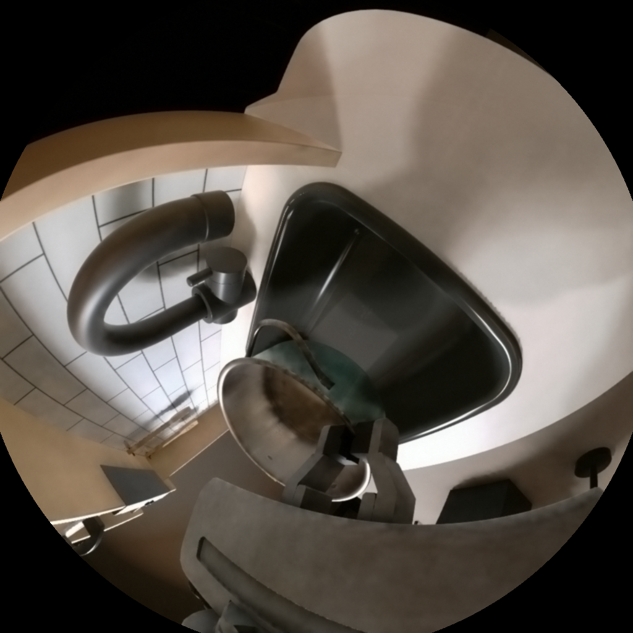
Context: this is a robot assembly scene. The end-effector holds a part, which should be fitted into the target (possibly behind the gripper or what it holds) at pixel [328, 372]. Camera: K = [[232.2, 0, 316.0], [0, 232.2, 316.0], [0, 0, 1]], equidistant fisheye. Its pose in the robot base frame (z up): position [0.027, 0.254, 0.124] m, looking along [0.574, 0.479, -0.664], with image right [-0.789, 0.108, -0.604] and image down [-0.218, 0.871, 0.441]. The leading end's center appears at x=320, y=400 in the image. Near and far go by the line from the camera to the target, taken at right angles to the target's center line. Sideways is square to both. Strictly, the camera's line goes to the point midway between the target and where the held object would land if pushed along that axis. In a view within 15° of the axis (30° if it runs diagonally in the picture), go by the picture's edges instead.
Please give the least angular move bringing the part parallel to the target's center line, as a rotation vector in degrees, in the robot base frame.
[-12, 8, 0]
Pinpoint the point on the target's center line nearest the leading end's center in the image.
x=314, y=386
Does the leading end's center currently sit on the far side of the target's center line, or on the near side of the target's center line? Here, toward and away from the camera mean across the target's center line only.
Far side
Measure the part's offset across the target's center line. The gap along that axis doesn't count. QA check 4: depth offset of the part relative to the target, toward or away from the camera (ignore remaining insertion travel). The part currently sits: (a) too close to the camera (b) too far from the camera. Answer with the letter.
b
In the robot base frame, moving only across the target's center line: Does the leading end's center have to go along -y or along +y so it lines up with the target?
-y
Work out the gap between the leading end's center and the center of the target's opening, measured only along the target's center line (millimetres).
18
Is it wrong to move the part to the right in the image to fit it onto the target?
Yes
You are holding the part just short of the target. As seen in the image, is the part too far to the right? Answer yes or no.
Yes
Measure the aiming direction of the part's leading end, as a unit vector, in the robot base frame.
[0.13, 0.21, -0.97]
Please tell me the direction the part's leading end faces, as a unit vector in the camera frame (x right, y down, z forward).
[0.51, -0.27, 0.82]
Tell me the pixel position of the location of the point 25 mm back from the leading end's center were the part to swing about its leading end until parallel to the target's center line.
x=299, y=422
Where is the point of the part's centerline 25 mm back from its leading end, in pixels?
x=302, y=419
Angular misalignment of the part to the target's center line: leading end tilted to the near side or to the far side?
Far side
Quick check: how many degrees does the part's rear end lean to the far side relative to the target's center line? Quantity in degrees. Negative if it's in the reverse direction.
-14
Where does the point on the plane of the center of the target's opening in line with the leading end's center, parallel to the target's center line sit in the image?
x=333, y=386
